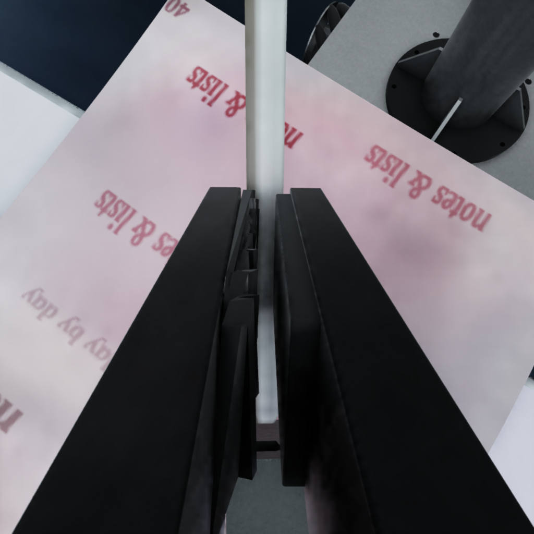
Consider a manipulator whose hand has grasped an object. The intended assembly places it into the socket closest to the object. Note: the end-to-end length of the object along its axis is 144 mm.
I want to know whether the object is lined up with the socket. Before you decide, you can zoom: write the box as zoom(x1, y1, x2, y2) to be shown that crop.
zoom(180, 300, 360, 480)
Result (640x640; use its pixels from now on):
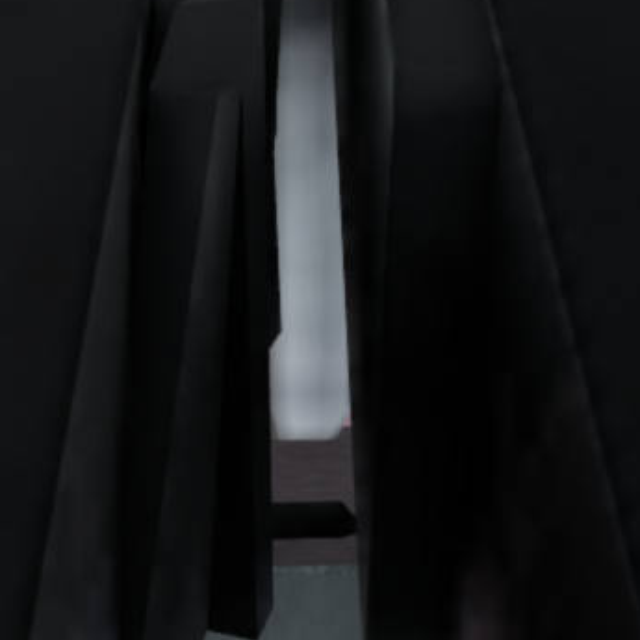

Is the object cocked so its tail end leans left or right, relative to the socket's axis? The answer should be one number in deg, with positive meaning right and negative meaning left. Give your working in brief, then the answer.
Leading end at (298,427)
20 mm back along its center line: (299,144)
If it were straight, that would be at (295,140)
The difference has a component of 4.4 px right
At about 14.84 px/mm, that's 4.4 / 14.84 = 0.3 mm
Its tail end leans asin(0.3 / 20) = 1° that way, so its leading end points left
So: 1

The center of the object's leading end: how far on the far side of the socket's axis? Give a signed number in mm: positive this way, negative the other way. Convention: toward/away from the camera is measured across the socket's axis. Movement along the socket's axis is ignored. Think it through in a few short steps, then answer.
Leading end at (298,427), socket at (289,520)
Gap along the axis ≈ 6.4 mm
Pushed straight in, it lands at (299,518)
Its miss has a component of 1.7 px to the far side
Scale that way ≈ 7.8 px/mm
Offset = 1.7 / 7.8 = 0.2 mm
So: 0.2

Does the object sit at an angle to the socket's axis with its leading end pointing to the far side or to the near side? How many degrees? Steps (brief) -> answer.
Leading end at (298,427)
20 mm back along its center line: (299,144)
If it were straight, that would be at (295,140)
The difference has a component of 4.2 px to the near side
At about 3.73 px/mm, that's 4.2 / 3.73 = 1.1 mm
Its tail end leans asin(1.1 / 20) = 3° that way, so its leading end points to the far side
So: Far side, 3 deg

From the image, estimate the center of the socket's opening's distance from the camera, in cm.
10.1 cm

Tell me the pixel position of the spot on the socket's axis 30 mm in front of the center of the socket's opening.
(284,88)

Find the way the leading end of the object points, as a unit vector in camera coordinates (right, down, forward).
[-0.01, 0.99, 0.11]
